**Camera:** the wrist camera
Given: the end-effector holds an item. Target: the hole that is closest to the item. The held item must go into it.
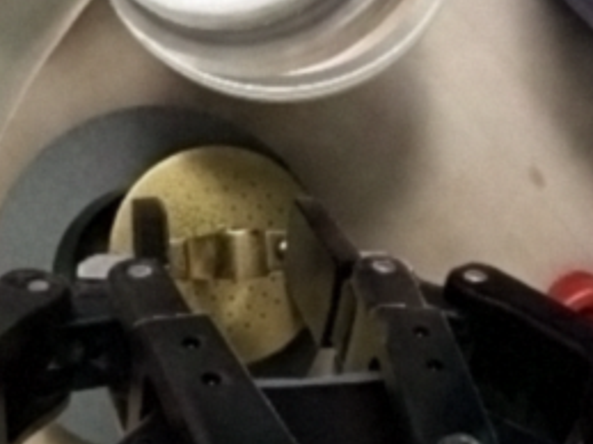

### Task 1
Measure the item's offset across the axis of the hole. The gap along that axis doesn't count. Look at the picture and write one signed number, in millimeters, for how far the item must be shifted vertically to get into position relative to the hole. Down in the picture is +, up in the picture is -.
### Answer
+10 mm

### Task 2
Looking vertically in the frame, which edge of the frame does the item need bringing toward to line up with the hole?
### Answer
The bottom edge

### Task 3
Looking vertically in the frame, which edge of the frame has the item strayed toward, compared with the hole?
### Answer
The top edge

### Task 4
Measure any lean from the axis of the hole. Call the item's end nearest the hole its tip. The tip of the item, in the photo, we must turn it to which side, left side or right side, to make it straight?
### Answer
right

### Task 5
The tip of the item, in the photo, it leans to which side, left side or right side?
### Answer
left

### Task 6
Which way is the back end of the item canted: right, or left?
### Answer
It's canted right.

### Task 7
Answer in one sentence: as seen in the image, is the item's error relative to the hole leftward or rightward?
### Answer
Its error is rightward.

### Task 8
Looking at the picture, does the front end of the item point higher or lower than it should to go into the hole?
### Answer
lower

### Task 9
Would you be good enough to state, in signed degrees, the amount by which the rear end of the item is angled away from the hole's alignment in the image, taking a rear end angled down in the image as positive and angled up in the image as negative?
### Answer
-8.2°
